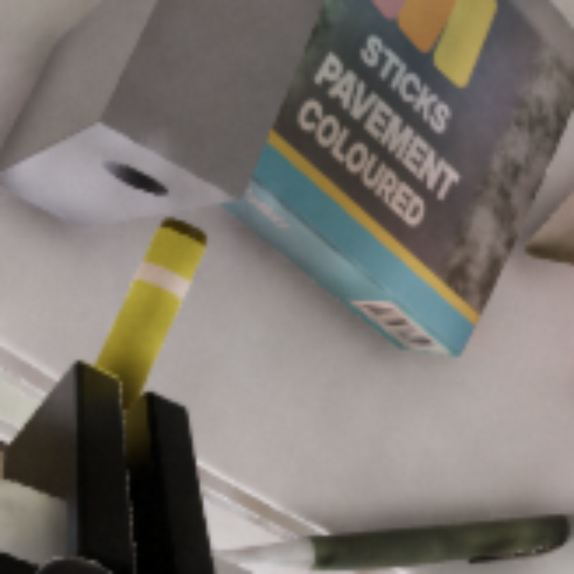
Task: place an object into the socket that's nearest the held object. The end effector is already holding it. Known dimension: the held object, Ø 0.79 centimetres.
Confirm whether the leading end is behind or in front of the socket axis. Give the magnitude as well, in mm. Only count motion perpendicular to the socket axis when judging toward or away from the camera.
Can't tell exactly from this view: somewhere between 9 mm in front and 2 mm behind. A closer look or another angle would help.

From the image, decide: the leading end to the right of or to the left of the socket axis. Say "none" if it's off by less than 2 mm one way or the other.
right
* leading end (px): (186, 227)
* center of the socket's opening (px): (135, 178)
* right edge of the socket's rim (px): (168, 193)
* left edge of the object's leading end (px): (163, 217)
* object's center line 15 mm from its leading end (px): (145, 317)
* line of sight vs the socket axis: 76.3°
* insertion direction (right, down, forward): [0.40, -0.86, 0.32]
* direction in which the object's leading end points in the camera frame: [0.40, -0.86, 0.31]
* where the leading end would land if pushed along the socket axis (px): (198, 201)
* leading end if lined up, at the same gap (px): (123, 204)
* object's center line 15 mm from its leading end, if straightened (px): (146, 318)
